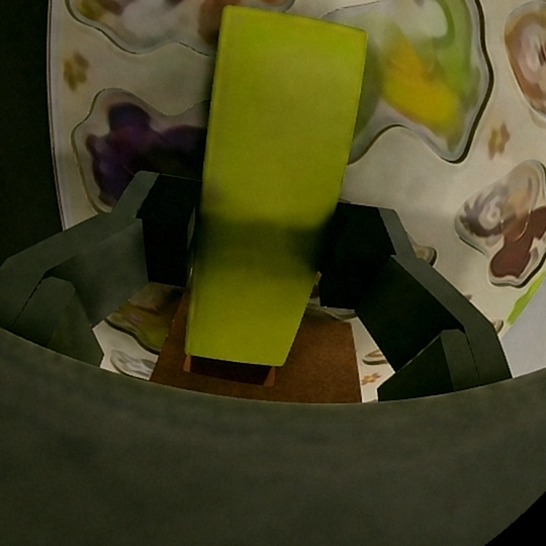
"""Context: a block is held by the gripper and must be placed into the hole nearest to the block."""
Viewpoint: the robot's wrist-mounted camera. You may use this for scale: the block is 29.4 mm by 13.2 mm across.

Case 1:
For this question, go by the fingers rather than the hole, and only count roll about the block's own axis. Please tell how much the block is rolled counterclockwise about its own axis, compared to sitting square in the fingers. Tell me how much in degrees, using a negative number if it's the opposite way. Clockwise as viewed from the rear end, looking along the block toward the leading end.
1
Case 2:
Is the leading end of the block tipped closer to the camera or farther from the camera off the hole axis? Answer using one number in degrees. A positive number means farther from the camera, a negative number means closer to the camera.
-8
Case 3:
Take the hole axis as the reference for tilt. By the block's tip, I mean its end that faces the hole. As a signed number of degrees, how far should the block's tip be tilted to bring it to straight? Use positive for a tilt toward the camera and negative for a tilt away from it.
-8°
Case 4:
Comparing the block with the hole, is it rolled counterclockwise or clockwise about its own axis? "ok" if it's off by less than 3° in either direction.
Counterclockwise
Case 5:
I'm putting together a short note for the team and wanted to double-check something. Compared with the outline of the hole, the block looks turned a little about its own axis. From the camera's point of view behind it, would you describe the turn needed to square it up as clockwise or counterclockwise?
Clockwise
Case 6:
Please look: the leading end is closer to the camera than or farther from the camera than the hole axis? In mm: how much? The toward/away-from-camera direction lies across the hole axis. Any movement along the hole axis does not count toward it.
1.6 mm closer
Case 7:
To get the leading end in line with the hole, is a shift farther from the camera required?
Yes
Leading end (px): [235, 347]
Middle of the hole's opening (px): [231, 363]
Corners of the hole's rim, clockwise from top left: [192, 338], [276, 354], [273, 387], [182, 370]
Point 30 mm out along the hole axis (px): [245, 305]
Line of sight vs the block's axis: 43°
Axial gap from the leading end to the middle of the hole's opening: 12.0 mm
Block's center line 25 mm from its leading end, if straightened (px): [248, 291]
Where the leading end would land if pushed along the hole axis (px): [230, 366]
